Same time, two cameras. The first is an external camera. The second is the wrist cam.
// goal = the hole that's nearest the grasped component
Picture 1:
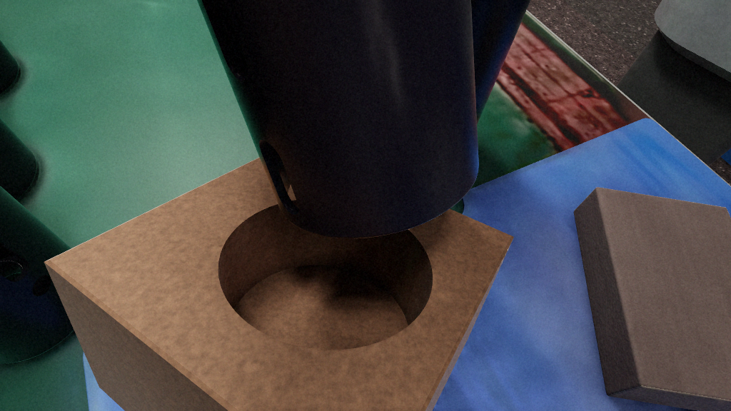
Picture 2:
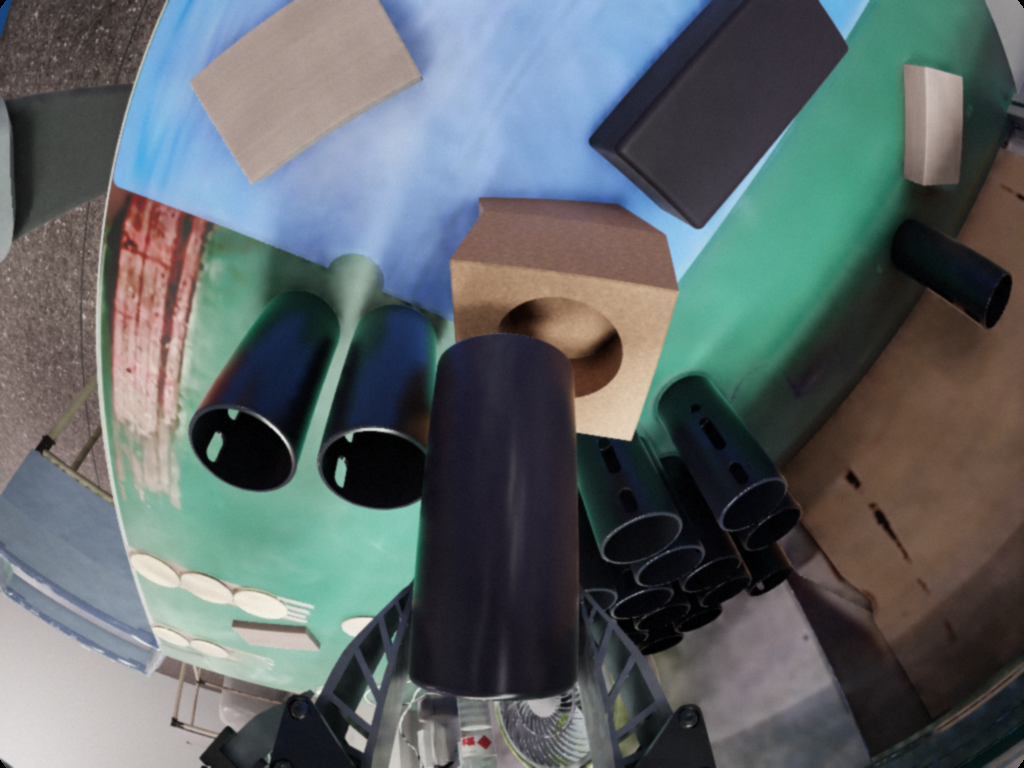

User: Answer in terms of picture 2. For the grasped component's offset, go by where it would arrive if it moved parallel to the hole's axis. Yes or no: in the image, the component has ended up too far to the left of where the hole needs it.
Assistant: Yes

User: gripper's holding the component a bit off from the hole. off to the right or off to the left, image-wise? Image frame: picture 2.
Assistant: to the left

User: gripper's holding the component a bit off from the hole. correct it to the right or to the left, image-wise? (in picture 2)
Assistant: to the right

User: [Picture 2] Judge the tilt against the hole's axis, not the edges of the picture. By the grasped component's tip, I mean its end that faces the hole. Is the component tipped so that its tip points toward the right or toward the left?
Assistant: Its tip points toward the left.

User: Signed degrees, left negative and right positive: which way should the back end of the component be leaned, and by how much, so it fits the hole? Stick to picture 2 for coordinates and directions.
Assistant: -12°

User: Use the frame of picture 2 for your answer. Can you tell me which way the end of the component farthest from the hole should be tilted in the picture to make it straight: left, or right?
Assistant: Left

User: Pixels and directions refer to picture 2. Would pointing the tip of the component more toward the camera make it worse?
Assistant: Yes

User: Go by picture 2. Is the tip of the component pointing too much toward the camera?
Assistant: Yes
